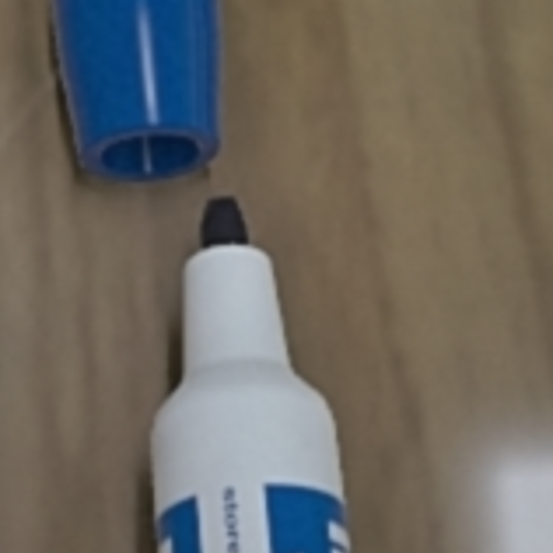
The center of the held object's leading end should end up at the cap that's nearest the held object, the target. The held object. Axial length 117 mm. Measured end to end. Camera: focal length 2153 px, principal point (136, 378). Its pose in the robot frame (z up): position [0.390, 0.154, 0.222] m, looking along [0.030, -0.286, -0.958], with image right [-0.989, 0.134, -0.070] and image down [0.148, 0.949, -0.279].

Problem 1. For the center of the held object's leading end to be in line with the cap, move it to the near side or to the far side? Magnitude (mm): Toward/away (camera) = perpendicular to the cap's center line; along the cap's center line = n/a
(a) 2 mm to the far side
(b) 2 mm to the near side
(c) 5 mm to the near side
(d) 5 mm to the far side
d

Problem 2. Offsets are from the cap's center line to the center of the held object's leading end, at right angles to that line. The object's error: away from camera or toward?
Toward the camera.

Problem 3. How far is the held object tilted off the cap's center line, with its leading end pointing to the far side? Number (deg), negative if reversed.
+8

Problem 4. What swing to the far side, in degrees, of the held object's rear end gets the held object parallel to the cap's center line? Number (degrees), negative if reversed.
+8

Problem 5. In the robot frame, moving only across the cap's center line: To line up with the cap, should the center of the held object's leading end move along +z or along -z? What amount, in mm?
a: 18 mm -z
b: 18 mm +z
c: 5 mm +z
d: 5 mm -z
d

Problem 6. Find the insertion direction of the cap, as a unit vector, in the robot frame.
[-0.05, -1.00, 0.00]

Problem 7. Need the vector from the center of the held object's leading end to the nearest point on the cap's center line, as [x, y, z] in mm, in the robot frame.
[6.5, -0.3, -5.2]

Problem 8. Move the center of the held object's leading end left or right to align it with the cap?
Left

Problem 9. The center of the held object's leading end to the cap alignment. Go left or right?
Left
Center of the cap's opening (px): (149, 155)
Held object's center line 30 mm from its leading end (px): (239, 461)
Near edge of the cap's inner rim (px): (147, 136)
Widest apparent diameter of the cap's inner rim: 99 px
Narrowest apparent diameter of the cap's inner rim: 38 px
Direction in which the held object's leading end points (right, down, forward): [-0.06, -0.91, 0.41]
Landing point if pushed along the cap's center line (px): (208, 130)
